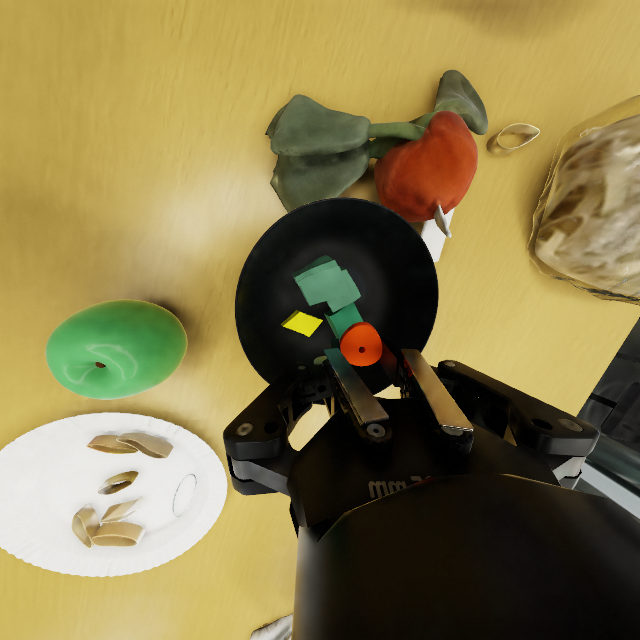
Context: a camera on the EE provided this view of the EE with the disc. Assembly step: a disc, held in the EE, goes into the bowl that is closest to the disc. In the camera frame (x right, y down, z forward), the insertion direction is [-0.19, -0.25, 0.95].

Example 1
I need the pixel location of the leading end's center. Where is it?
(359, 342)
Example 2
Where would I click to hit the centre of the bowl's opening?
(346, 315)
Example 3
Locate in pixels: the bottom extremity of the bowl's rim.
(343, 403)
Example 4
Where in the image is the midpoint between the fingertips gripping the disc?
(359, 348)
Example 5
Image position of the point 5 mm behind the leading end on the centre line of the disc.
(360, 345)
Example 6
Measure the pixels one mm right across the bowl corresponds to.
1.2
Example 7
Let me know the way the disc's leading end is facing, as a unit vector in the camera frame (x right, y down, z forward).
[-0.01, -0.37, 0.93]
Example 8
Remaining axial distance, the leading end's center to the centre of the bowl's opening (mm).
5.3 mm
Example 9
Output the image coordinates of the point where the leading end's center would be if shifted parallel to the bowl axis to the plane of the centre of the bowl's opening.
(356, 339)
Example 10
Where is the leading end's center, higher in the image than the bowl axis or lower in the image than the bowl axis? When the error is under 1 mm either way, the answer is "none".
Lower
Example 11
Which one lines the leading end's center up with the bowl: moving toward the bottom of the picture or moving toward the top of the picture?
Up
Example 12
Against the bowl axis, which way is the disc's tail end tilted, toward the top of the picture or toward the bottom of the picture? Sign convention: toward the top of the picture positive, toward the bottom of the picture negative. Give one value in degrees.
-6.9
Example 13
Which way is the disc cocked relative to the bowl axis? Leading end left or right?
Right
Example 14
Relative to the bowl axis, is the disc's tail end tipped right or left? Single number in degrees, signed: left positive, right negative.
10.5
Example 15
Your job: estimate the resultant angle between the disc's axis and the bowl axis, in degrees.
12.6°
